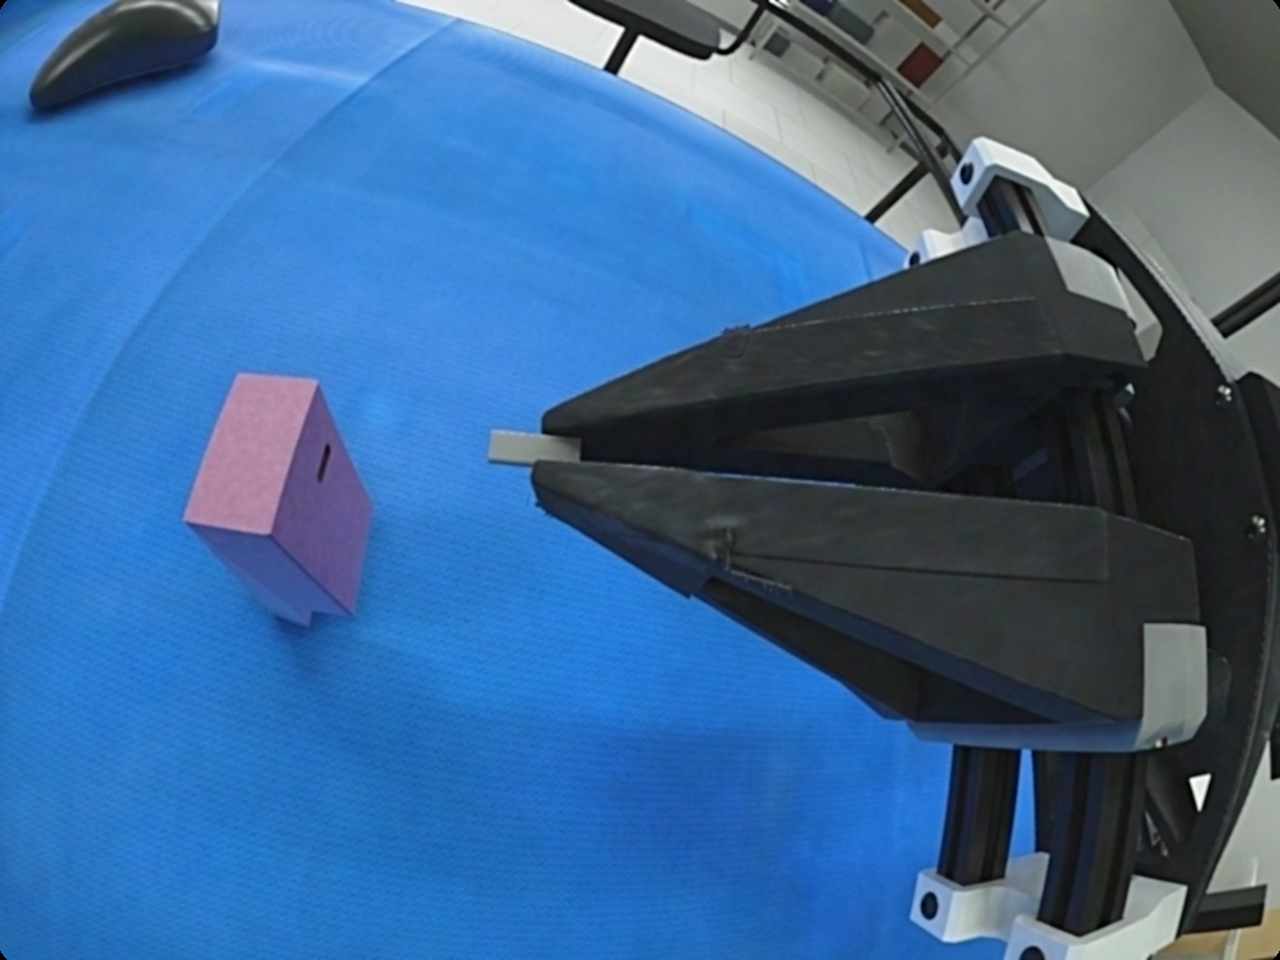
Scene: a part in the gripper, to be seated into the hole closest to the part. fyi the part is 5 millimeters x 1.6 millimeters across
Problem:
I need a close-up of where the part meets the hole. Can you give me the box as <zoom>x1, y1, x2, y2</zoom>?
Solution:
<zoom>180, 180, 610, 610</zoom>
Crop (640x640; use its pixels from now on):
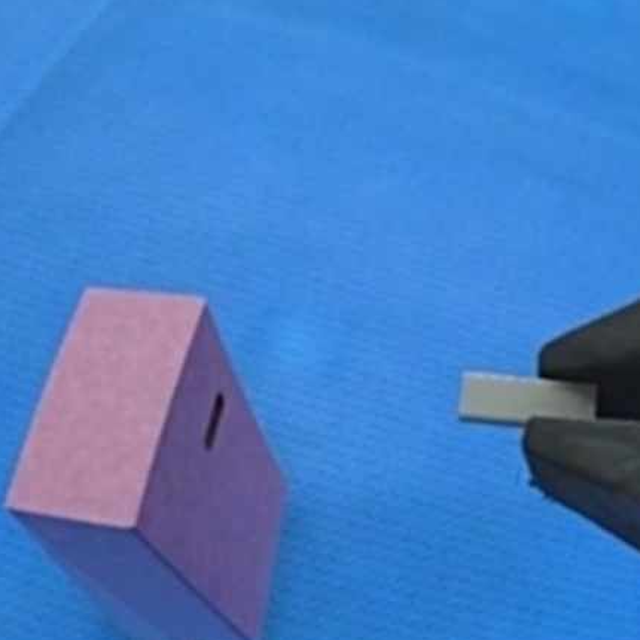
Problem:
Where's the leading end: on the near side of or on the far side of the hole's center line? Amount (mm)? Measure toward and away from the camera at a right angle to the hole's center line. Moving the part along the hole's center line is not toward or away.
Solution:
far side, 4.0 mm
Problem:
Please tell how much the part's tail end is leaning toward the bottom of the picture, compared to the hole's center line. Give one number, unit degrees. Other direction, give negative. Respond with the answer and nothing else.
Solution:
-1
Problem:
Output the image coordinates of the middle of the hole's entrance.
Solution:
(214, 421)
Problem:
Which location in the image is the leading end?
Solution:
(462, 397)
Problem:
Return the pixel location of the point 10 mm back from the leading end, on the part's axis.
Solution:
(563, 406)
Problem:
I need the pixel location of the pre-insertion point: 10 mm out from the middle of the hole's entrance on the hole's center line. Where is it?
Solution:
(310, 432)
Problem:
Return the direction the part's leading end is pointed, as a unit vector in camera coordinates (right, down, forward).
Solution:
[-0.98, -0.09, -0.18]
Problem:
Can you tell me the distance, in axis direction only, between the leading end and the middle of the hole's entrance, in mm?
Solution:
23.8 mm
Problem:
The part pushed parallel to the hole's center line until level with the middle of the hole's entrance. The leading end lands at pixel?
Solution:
(234, 372)
